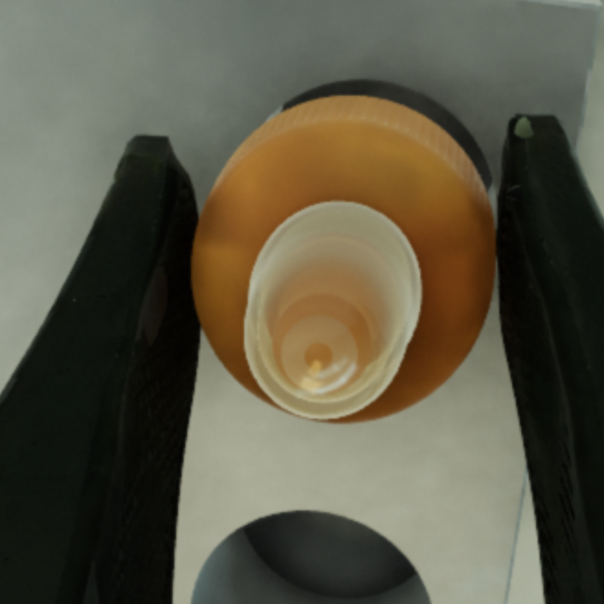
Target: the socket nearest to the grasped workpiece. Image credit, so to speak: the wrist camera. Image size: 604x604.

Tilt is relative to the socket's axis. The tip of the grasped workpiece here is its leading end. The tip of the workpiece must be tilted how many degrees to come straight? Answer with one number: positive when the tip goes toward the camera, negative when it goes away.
+13°
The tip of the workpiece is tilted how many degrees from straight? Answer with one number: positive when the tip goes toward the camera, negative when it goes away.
-13°
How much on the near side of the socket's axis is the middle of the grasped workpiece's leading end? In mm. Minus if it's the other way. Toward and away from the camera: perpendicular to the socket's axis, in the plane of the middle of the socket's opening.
2.0
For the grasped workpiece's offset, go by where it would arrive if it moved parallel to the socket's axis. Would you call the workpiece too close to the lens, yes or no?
Yes
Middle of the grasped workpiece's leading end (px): (350, 239)
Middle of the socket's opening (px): (364, 208)
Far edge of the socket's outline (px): (322, 323)
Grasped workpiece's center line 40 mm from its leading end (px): (321, 308)
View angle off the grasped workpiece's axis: 8 degrees
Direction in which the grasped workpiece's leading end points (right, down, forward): [0.02, 0.04, 1.00]
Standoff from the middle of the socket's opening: 17.0 mm
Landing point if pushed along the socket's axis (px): (367, 193)
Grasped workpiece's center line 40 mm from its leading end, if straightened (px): (287, 408)
